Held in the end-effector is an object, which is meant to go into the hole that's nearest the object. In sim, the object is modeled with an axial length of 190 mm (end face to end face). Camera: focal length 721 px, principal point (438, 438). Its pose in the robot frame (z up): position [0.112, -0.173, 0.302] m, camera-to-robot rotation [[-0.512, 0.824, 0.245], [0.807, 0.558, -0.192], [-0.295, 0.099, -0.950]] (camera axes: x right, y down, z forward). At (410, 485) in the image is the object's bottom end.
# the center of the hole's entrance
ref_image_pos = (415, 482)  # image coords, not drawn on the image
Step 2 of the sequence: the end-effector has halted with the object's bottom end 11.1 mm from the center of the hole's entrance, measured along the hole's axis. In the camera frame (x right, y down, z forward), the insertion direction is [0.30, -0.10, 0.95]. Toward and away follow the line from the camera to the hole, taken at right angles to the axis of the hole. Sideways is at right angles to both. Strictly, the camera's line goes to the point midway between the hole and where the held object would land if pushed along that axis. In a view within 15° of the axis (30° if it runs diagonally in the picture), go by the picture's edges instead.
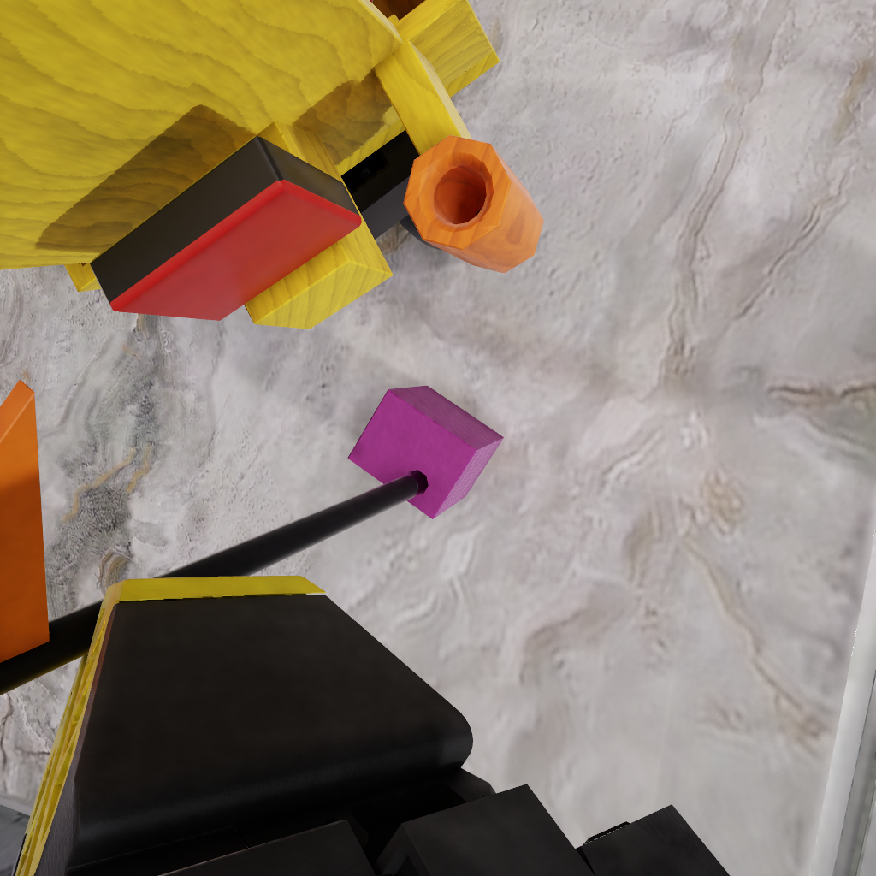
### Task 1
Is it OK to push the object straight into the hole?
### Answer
No. Swing the object's tail end 8 degrees to the near side, pivoting on its leading end. Shift the object 1.8 mm to the far side. Then guide it straight in.
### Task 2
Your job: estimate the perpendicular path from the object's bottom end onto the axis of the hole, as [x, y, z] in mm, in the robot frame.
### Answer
[1.5, -1.0, 0.0]
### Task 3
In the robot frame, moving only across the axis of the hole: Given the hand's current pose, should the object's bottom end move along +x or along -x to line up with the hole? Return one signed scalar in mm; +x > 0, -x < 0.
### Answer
1.5
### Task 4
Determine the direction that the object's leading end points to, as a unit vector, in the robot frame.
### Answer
[-0.10, 0.08, -0.99]
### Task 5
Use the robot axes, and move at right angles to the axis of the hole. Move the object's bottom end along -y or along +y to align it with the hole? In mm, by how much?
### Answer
-y, 1.0 mm
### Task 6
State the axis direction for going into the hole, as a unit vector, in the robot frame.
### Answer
[0.00, 0.00, -1.00]
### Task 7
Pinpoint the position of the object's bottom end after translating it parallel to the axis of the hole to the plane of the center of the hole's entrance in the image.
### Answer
(420, 481)
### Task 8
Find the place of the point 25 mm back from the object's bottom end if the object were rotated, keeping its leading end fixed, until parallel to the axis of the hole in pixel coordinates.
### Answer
(384, 498)
